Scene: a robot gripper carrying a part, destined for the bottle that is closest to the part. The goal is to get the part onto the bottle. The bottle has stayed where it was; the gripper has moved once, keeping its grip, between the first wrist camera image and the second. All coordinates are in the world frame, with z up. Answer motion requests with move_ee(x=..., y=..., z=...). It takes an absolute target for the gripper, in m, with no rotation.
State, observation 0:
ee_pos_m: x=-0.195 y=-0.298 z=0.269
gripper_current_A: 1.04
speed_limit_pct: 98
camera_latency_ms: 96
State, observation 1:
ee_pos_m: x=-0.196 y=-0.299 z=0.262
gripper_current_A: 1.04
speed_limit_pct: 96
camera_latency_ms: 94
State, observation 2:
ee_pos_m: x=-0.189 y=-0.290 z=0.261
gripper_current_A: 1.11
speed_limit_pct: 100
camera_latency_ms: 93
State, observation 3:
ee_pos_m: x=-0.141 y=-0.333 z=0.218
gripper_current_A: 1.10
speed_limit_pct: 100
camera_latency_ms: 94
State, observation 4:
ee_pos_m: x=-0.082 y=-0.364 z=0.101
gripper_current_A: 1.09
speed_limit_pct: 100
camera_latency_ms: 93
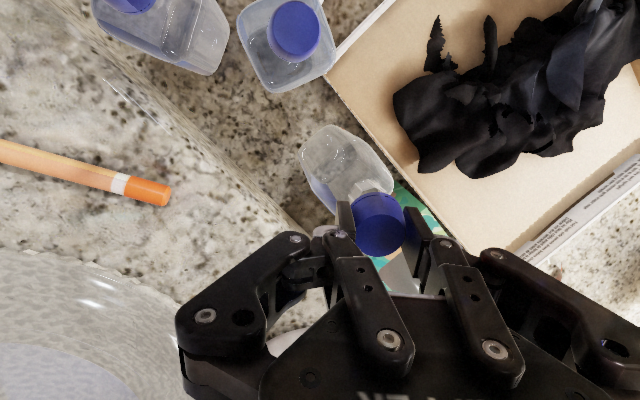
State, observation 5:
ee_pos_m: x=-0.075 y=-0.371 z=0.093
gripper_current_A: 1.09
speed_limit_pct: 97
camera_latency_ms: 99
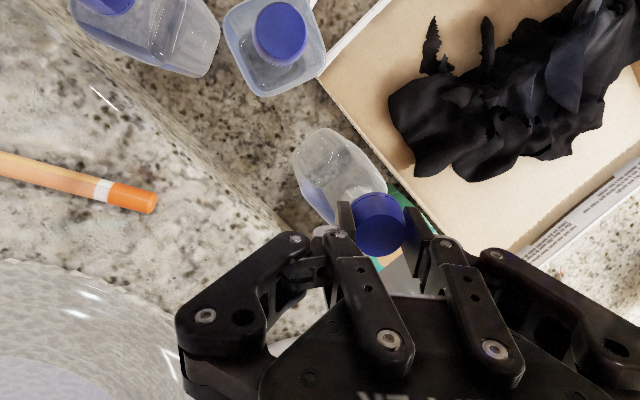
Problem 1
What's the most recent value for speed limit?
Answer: 97%
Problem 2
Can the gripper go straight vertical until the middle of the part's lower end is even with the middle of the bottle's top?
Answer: move_ee(x=-0.075, y=-0.371, z=0.062)
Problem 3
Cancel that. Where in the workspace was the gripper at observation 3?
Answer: x=-0.141 y=-0.333 z=0.218
